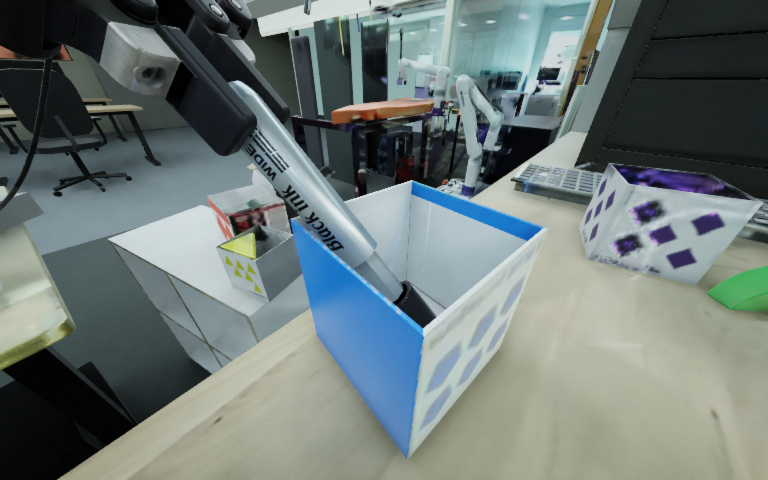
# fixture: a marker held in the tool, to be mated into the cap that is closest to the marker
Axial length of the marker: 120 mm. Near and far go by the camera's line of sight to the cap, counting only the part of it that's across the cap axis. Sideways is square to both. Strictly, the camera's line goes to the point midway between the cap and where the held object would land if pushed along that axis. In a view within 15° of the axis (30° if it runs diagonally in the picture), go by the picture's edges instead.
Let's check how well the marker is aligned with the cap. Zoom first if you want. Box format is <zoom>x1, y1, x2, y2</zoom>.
<zoom>310, 230, 430, 350</zoom>
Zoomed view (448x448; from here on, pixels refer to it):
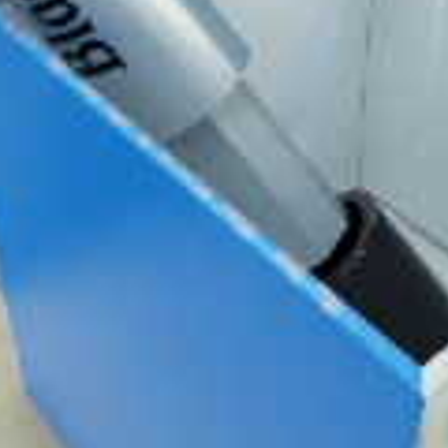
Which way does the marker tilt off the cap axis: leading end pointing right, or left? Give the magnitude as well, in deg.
1° left
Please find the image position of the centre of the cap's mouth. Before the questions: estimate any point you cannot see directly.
(316, 244)
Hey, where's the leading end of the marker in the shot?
(304, 240)
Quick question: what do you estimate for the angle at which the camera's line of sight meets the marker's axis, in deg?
61
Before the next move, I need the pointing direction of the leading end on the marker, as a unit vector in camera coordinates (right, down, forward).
[0.58, 0.75, 0.31]
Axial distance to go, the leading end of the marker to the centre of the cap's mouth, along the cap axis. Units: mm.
2.5 mm
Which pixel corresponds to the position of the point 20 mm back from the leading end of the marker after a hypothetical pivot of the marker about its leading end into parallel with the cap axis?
(222, 148)
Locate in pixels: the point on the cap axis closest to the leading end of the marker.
(306, 233)
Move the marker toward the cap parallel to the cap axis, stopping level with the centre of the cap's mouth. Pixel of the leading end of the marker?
(314, 251)
